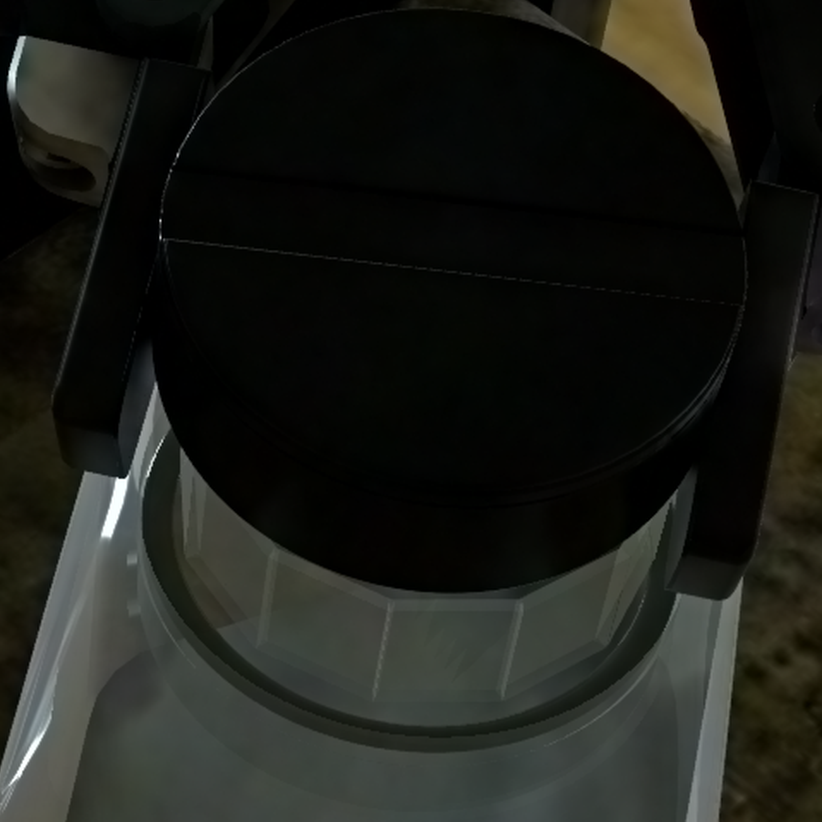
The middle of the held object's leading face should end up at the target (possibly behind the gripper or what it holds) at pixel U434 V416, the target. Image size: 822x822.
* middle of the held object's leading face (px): [435, 348]
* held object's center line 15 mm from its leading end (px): [452, 260]
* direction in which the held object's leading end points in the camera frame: [-0.12, 0.56, 0.82]
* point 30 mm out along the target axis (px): [473, 205]
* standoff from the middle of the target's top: 5.4 mm
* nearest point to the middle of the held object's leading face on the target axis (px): [440, 380]
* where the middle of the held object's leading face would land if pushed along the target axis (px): [428, 384]
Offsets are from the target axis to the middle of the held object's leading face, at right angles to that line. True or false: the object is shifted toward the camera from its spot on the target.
False
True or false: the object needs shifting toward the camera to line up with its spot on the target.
True
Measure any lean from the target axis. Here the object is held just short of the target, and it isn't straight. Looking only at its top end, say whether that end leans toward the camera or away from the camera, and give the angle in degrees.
Toward the camera, 7.7°
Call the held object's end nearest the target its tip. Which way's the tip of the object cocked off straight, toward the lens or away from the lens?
Away
